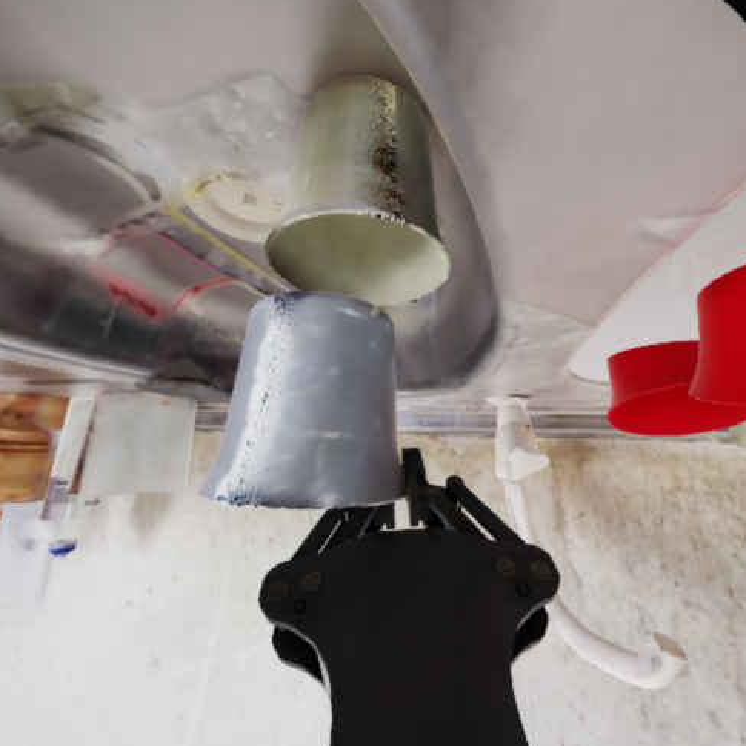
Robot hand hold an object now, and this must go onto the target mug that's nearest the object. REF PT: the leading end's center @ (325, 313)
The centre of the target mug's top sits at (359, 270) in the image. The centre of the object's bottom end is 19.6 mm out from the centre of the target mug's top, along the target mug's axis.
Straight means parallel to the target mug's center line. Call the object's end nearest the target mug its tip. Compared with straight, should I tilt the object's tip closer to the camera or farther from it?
Farther from the camera.
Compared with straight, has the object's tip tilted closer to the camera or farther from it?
Closer to the camera.
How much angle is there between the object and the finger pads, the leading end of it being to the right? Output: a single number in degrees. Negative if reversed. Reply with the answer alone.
6
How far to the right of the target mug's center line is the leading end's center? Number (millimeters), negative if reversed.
-15
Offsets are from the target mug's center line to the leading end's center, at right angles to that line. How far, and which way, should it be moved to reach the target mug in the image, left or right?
15 mm right
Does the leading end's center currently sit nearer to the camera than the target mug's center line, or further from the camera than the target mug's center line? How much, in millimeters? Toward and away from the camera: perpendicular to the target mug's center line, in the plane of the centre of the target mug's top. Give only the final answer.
11 mm further
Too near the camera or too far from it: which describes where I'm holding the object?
Too far from it.
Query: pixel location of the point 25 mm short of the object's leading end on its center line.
(322, 361)
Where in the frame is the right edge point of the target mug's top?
(446, 280)
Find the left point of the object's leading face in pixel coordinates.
(261, 307)
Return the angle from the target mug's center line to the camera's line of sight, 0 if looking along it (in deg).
61
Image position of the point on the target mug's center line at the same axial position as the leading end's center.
(357, 307)
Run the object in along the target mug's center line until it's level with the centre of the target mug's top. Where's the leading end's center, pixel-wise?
(328, 277)
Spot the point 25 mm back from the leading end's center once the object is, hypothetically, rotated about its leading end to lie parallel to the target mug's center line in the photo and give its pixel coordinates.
(321, 361)
